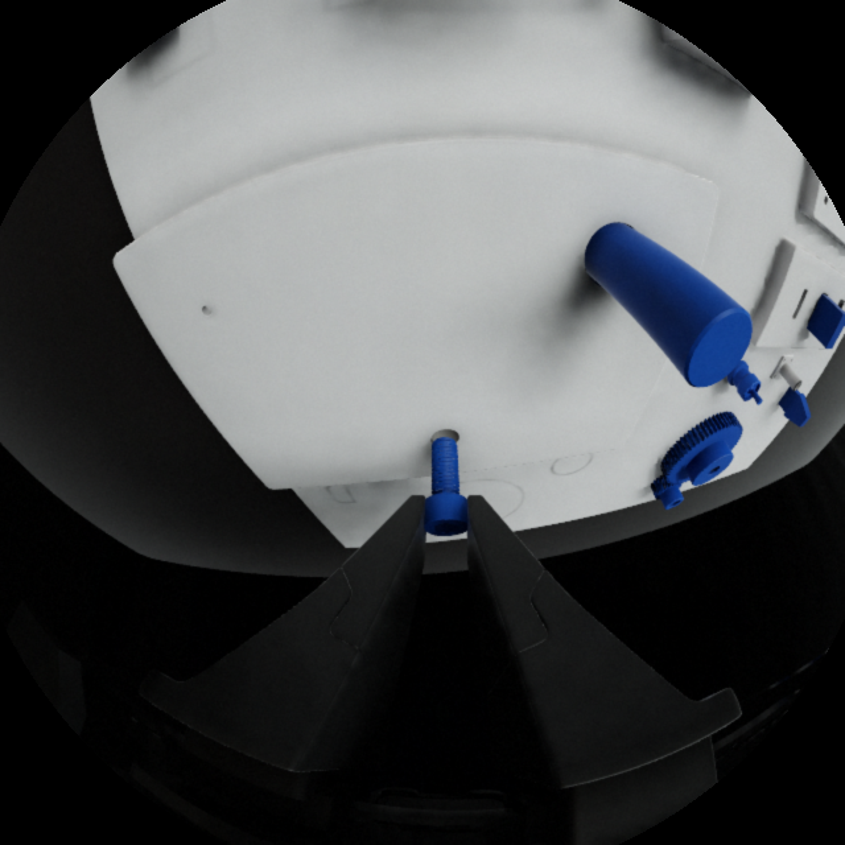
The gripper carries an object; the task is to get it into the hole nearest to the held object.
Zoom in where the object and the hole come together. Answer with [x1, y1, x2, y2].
[390, 380, 530, 520]
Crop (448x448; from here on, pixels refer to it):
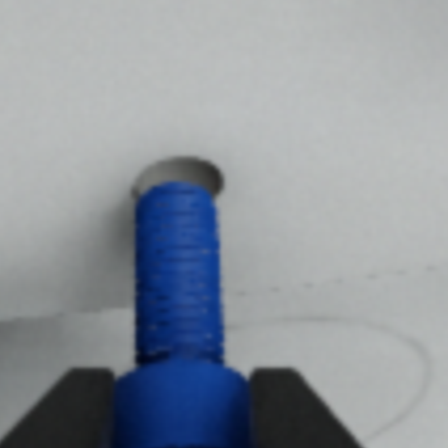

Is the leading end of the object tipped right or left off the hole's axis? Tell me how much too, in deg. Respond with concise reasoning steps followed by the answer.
Leading end at (175, 207)
20 mm back along its center line: (180, 388)
If it were straight, that would be at (198, 387)
The difference has a component of 18.1 px left
At about 11.35 px/mm, that's 18.1 / 11.35 = 1.6 mm
Its tail end leans asin(1.6 / 20) = 5° that way, so its leading end points right
So: right, 5°

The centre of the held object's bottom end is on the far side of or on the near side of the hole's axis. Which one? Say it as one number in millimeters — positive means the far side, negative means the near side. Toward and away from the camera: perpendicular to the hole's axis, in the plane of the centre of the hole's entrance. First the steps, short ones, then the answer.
Leading end at (175, 207), hole at (178, 187)
Gap along the axis ≈ 2.4 mm
Pushed straight in, it lands at (173, 188)
Its miss has a component of 0.2 px to the far side
Scale that way ≈ 6.08 px/mm
Offset = 0.2 / 6.08 = 0.0 mm
So: 0.0
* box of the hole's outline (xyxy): [133, 159, 222, 213]
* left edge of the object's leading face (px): (134, 210)
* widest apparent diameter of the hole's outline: 89 px
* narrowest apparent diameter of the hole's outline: 54 px
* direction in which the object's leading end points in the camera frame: [0.02, -0.76, 0.65]
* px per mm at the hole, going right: 9.9
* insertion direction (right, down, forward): [-0.06, -0.75, 0.66]
